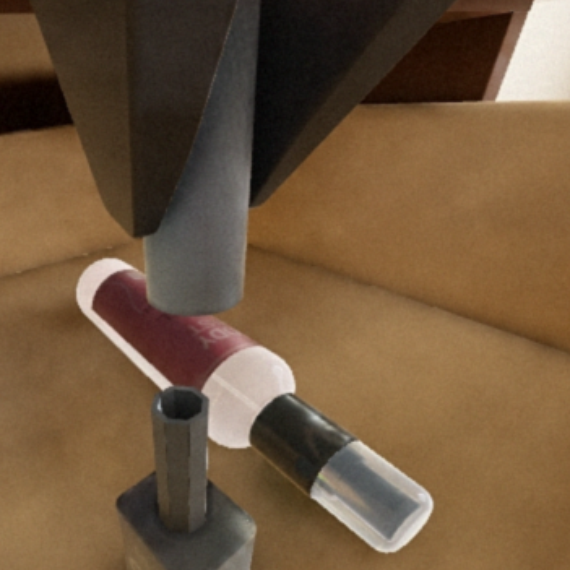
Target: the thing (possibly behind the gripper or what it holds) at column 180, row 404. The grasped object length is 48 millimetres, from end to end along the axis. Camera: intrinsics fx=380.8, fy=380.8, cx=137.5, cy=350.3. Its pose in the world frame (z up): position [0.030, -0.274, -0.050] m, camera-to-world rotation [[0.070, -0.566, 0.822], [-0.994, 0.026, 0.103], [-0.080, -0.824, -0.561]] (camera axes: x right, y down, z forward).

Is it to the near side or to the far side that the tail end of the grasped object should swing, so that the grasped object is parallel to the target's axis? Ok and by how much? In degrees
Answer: Near side, 1 deg

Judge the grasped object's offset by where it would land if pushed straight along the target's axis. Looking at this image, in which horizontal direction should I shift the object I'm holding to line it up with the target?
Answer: To the left.

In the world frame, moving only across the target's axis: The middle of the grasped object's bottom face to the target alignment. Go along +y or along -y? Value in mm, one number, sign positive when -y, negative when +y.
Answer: -3

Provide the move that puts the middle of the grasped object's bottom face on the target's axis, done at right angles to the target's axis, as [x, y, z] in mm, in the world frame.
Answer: [-1.4, 3.0, 0.0]

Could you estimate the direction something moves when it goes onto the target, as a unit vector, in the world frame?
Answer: [0.00, 0.00, -1.00]

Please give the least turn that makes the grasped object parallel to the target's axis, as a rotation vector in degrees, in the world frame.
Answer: [1, -1, 0]
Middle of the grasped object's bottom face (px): (194, 293)
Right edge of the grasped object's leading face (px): (243, 291)
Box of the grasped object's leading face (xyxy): [147, 274, 243, 316]
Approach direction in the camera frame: [0.08, 0.82, 0.56]
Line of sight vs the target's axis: 48 deg
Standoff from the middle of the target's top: 25 mm
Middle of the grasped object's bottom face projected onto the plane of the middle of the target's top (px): (193, 399)
